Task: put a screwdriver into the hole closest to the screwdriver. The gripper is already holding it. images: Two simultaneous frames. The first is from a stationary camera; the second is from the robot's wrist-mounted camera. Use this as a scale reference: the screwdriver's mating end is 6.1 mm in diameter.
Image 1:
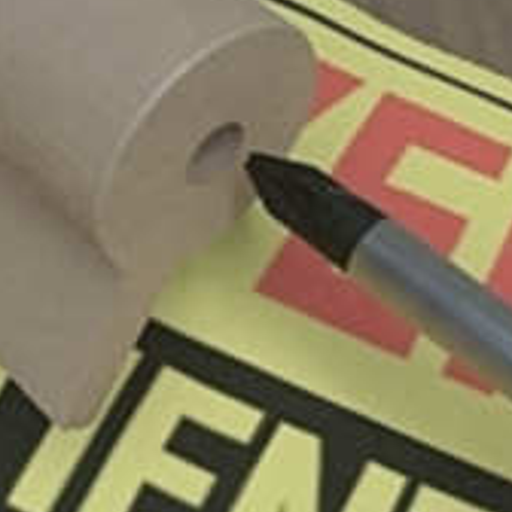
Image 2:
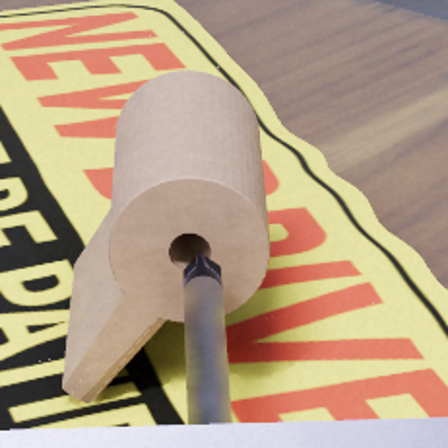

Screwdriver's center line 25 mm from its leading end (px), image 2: (204, 324)

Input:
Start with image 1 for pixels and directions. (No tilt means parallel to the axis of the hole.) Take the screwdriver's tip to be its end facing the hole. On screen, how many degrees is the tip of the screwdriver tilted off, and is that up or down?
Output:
2°, down

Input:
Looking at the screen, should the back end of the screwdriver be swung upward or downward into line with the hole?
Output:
downward
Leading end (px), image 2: (201, 258)
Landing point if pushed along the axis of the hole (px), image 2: (201, 251)
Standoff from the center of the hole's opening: 2.5 mm
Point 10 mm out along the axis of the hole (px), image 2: (190, 280)
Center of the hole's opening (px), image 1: (215, 154)
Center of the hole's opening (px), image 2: (189, 252)
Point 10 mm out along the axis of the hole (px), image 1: (296, 221)
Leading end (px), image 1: (250, 158)
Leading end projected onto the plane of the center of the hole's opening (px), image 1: (230, 143)
